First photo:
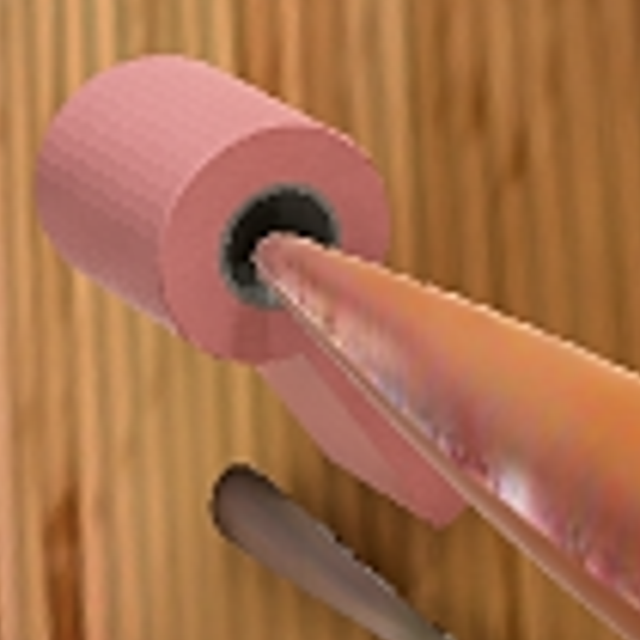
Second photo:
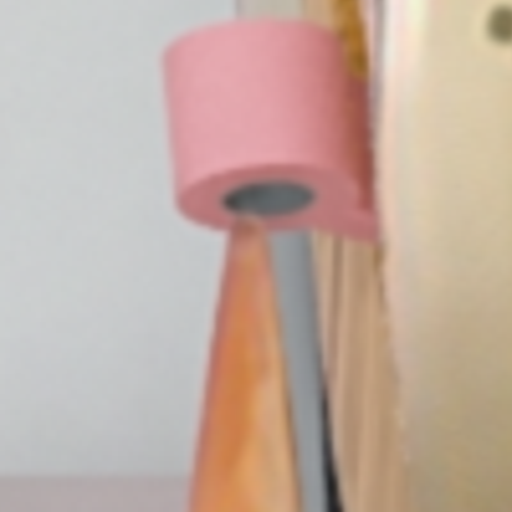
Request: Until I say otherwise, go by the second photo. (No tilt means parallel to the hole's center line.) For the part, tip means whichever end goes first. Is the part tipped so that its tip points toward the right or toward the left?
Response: Its tip points toward the right.
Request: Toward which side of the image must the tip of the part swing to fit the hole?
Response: Left
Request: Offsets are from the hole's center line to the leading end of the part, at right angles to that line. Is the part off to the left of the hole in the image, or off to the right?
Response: It's off to the left.
